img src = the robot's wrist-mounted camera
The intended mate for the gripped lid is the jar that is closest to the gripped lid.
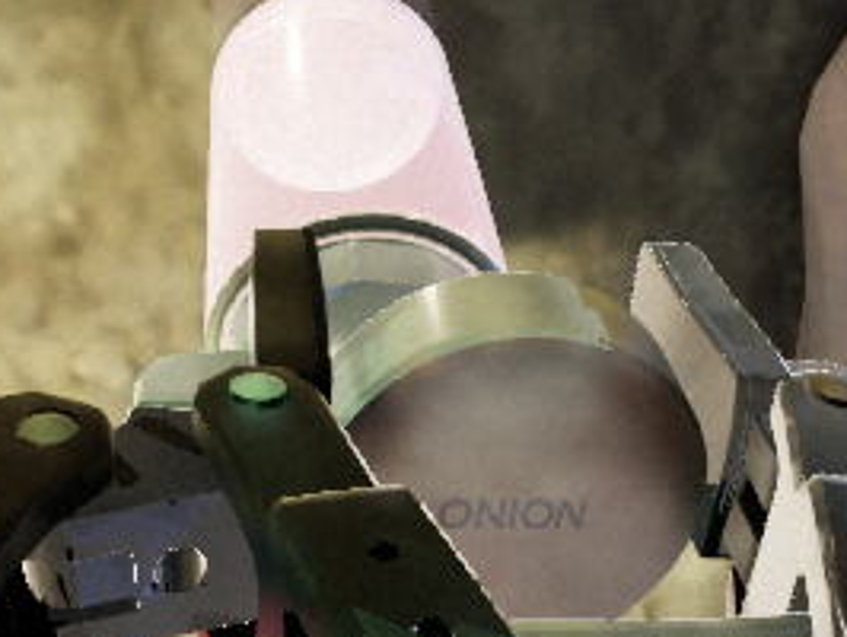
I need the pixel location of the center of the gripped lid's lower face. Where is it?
[491, 442]
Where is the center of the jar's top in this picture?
[370, 398]
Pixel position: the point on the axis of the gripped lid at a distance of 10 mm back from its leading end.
[507, 496]
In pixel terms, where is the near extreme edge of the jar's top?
[346, 282]
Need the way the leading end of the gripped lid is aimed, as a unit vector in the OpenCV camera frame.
[-0.03, -0.53, 0.85]
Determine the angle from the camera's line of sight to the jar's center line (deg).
40°
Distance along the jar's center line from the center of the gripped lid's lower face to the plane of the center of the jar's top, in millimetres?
23.2 mm
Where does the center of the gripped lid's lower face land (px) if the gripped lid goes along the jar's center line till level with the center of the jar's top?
[464, 319]
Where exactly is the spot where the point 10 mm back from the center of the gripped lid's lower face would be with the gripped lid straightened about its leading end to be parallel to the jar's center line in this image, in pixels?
[504, 504]
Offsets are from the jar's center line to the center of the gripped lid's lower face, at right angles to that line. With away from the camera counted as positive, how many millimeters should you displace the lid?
10.0 mm
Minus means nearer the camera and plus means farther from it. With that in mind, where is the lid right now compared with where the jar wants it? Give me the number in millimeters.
-10.0 mm
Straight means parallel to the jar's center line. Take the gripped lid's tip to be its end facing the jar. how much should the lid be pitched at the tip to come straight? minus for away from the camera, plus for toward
+6°
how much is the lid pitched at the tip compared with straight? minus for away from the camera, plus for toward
-6°
